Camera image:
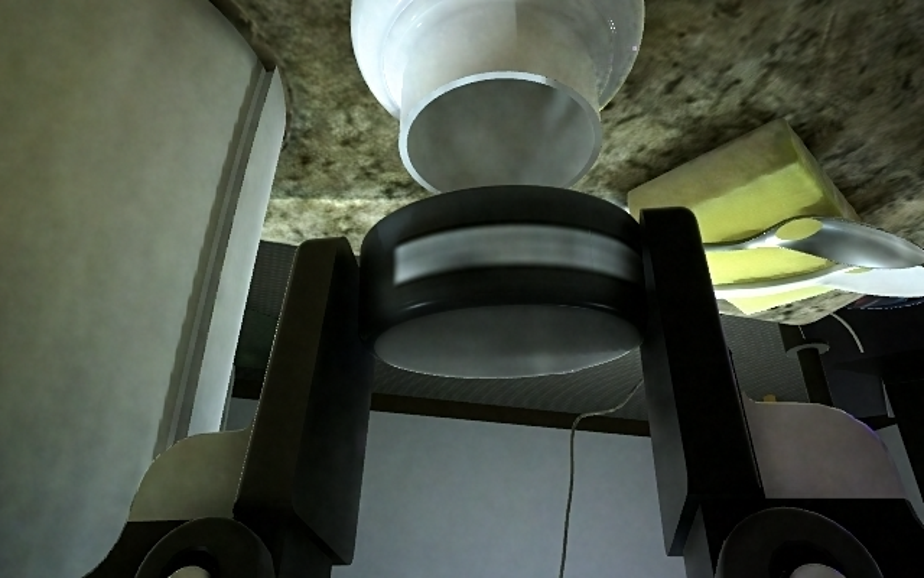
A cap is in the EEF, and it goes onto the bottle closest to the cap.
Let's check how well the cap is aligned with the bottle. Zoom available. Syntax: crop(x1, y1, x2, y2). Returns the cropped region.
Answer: crop(280, 0, 790, 510)
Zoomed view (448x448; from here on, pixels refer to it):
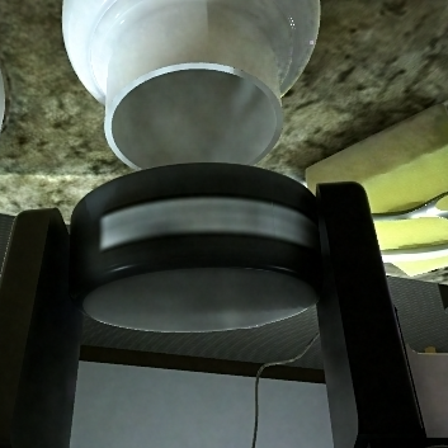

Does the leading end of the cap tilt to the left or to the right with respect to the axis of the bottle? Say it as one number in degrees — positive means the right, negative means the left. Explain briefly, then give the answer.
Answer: Leading end at [193, 222]
10 mm back along its center line: [196, 279]
If it were straight, that would be at [195, 276]
The difference has a component of 0.8 px to the right
At about 6.33 px/mm, that's 0.8 / 6.33 = 0.1 mm
Its back end leans asin(0.1 / 10) = 1° that way, so its leading end points to the left
Answer: -1

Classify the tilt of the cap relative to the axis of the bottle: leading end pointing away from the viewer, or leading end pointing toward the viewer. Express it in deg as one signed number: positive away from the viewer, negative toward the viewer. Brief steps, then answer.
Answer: If it were straight, the cap would be seen about 59° from end-on
It's seen about 66° from end-on
Its back end leans 66 - 59 = 7° away from the viewer, so its leading end points toward the viewer
Answer: -7

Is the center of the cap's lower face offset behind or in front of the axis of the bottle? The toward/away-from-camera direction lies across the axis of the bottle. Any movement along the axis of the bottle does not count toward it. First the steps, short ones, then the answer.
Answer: Leading end at [193, 222], bottle at [193, 131]
Gap along the axis ≈ 18.1 mm
Pushed straight on, it lands at [190, 136]
Its miss has a component of 5.7 px away from the viewer
Scale that way ≈ 3.67 px/mm
Offset = 5.7 / 3.67 = 1.6 mm
Answer: behind

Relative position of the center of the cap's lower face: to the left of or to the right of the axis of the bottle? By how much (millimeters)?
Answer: 0.5 mm left

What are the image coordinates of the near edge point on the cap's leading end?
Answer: [191, 160]

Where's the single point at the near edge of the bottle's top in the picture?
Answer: [191, 62]

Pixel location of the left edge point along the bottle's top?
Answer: [104, 135]

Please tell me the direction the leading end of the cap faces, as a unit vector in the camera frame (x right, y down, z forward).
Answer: [-0.02, -0.93, 0.36]

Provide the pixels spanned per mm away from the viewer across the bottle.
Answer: 3.7

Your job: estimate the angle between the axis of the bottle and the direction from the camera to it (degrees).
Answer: 50

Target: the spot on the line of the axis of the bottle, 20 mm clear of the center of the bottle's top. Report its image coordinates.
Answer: [196, 227]

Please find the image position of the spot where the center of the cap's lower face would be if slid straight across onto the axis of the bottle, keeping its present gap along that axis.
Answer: [196, 217]
